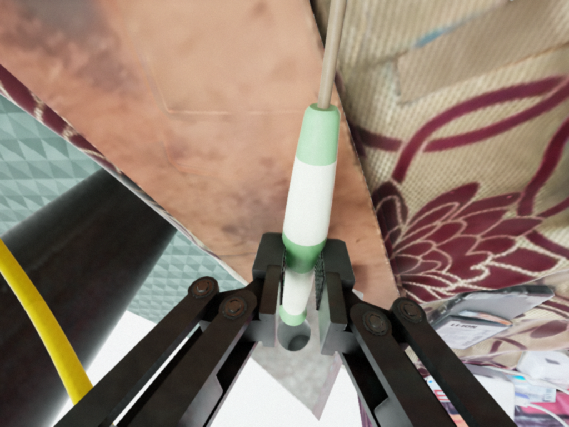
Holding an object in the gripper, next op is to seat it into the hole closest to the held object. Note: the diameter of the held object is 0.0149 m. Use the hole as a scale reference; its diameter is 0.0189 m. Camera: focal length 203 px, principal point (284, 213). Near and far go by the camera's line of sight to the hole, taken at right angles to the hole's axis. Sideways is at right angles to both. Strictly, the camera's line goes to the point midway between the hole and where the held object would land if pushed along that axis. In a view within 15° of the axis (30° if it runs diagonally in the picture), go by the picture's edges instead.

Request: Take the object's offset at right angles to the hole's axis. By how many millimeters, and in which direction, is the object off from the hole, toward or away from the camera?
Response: 5.1 mm away from the camera
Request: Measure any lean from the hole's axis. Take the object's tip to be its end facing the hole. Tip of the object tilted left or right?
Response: Left
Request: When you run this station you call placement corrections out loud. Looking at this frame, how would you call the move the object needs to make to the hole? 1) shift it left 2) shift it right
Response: 1
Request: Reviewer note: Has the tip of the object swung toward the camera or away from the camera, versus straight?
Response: The tip has swung 7° away from the camera.
